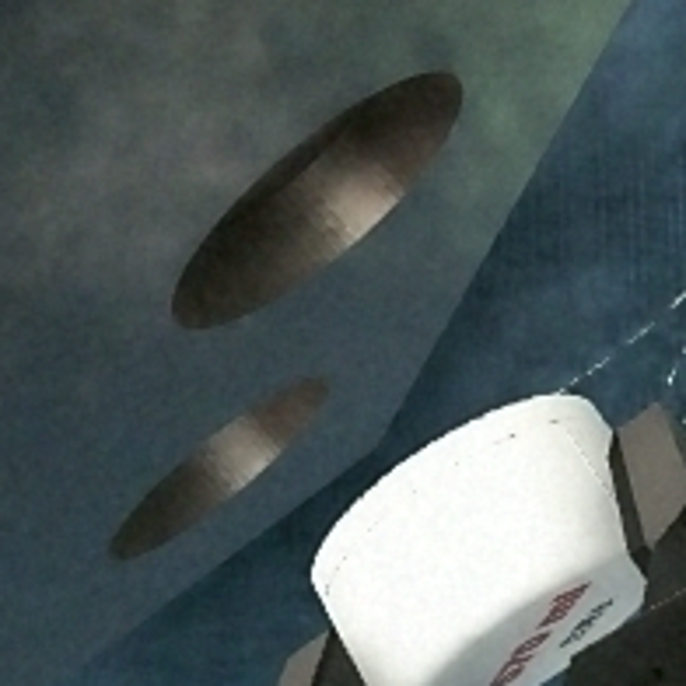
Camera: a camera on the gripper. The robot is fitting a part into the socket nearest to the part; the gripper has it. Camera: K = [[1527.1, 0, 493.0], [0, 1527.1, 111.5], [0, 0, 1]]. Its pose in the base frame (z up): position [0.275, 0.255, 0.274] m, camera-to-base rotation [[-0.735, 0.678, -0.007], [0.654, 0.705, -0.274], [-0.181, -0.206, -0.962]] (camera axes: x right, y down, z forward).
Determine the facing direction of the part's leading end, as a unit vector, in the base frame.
[-0.10, -0.96, -0.25]

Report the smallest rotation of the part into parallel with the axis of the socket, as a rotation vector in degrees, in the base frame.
[-15, 0, 6]

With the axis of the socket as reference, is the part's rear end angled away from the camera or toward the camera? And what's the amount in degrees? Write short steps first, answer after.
If it were straight, the part would be seen about 84° from end-on
It's seen about 70° from end-on
Its rear end leans 84 - 70 = 14° toward the camera, so its leading end points away from the camera
So: Toward, 14°

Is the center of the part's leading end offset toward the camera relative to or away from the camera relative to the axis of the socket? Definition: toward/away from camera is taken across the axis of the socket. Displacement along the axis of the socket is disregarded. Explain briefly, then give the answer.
Leading end at (455, 493), socket at (323, 203)
Gap along the axis ≈ 29.1 mm
Pushed straight in, it lands at (275, 278)
Its miss has a component of 26.4 px away from the camera
Scale that way ≈ 2.87 px/mm
Offset = 26.4 / 2.87 = 9.2 mm
So: Away

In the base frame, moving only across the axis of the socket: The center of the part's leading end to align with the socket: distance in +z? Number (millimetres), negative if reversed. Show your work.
Move right ≈ 8.6 mm, along [-0.99, 0.00, -0.15]
Move away from the camera ≈ -9.2 mm, along [0.15, 0.00, -0.99]
z: 8.6 × -0.15 + -9.2 × -0.99 = 7.8 mm
So: 7.8

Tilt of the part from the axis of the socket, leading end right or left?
Right

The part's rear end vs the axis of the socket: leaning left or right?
Left

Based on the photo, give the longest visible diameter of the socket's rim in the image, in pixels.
374 px

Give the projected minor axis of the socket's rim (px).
111 px

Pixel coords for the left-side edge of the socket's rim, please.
(178, 326)

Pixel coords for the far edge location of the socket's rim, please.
(352, 244)

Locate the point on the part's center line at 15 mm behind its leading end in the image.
(534, 623)

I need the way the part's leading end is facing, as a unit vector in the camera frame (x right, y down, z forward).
[-0.51, -0.69, 0.51]
